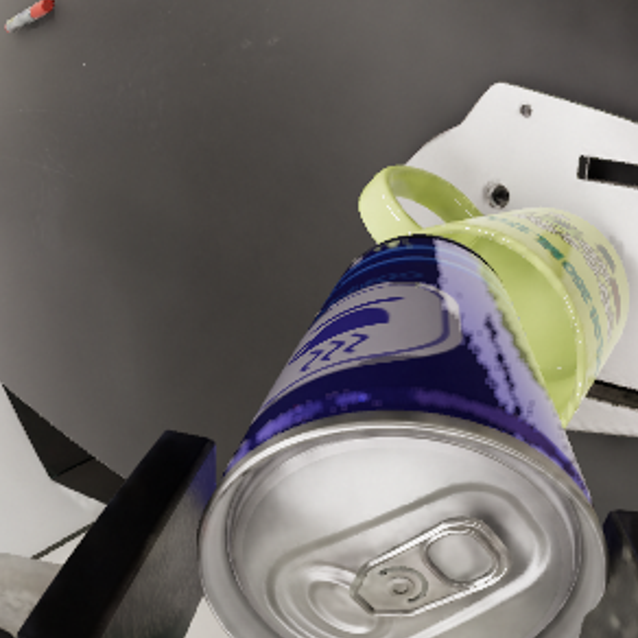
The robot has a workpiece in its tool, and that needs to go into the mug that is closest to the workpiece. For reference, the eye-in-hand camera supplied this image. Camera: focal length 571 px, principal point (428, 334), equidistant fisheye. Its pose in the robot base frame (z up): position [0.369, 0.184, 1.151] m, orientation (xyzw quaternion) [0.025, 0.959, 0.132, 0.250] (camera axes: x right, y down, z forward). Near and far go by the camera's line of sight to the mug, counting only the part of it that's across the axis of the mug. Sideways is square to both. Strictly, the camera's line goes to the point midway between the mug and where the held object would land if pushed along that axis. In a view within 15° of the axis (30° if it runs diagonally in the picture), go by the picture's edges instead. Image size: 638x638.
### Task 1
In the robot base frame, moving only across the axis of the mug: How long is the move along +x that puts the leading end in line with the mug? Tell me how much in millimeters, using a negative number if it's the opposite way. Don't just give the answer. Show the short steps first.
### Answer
Move down in the image ≈ 13.9 mm, along [-0.48, 0.88, 0.00]
Move farther from the camera ≈ 10.2 mm, along [0.88, 0.48, 0.00]
x: 13.9 × -0.48 + 10.2 × 0.88 = 2.3 mm
=> 2.3
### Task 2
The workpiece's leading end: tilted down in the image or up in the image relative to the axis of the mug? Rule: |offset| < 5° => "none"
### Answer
Up
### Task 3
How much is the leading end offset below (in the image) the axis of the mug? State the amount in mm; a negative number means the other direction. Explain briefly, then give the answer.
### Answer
Leading end at (420, 323), mug at (460, 352)
Gap along the axis ≈ 27.5 mm
Pushed straight in, it lands at (461, 302)
Its miss has a component of 42.1 px up in the image
Scale that way ≈ 3.03 px/mm
Offset = 42.1 / 3.03 = 13.9 mm
=> -13.9
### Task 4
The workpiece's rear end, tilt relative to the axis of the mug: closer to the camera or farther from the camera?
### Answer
Closer
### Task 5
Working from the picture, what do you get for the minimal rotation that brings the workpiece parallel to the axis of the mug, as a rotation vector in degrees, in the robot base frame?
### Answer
[6, 27, 0]
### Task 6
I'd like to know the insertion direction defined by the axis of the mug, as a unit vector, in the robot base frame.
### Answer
[0.00, 0.00, -1.00]
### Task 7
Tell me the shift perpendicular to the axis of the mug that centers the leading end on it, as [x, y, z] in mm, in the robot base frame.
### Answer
[2.4, 17.1, 0.0]
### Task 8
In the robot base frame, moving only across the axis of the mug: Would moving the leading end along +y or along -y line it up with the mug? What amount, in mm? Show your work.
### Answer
Move down in the image ≈ 13.9 mm, along [-0.48, 0.88, 0.00]
Move farther from the camera ≈ 10.2 mm, along [0.88, 0.48, 0.00]
y: 13.9 × 0.88 + 10.2 × 0.48 = 17.1 mm
=> 17.1 mm +y
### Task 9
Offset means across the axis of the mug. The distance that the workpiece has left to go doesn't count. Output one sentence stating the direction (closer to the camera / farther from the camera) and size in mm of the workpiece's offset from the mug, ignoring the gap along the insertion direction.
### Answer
The workpiece is 10.2 mm closer to the camera.
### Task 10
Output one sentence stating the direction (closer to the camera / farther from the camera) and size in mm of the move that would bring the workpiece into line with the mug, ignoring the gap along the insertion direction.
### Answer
Move it 10.2 mm farther from the camera.
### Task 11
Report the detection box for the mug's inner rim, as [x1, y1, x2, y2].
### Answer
[361, 232, 576, 459]
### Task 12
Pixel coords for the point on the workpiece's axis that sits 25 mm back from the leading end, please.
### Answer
(417, 357)
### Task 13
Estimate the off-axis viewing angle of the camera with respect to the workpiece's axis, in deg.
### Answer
19
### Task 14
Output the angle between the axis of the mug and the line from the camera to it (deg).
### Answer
31
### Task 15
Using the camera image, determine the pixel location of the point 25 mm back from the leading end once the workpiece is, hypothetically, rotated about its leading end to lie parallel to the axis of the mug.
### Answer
(371, 349)
